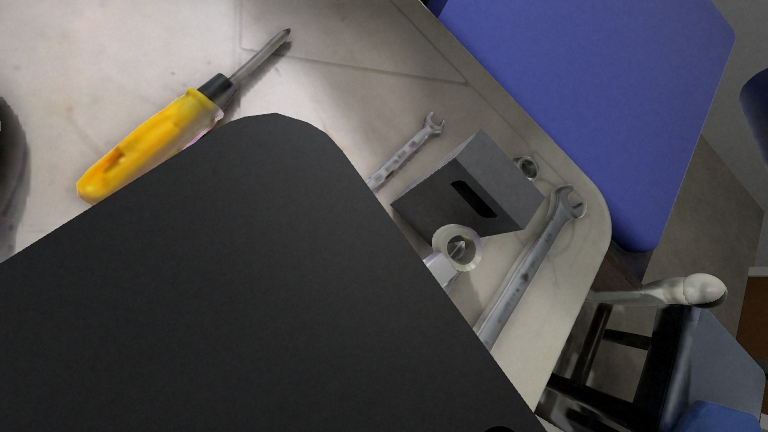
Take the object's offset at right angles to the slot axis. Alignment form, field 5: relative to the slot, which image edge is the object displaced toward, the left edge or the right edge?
Right edge
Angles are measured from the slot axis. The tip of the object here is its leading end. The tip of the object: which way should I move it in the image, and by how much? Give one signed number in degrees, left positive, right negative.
12.5°
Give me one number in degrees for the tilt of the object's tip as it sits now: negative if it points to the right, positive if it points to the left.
-12.5°
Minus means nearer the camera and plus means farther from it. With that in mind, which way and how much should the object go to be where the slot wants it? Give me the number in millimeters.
-13.3 mm
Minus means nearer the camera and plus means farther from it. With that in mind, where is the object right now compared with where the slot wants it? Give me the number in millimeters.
+13.3 mm
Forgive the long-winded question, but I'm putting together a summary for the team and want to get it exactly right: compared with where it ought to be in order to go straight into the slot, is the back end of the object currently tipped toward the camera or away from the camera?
Away
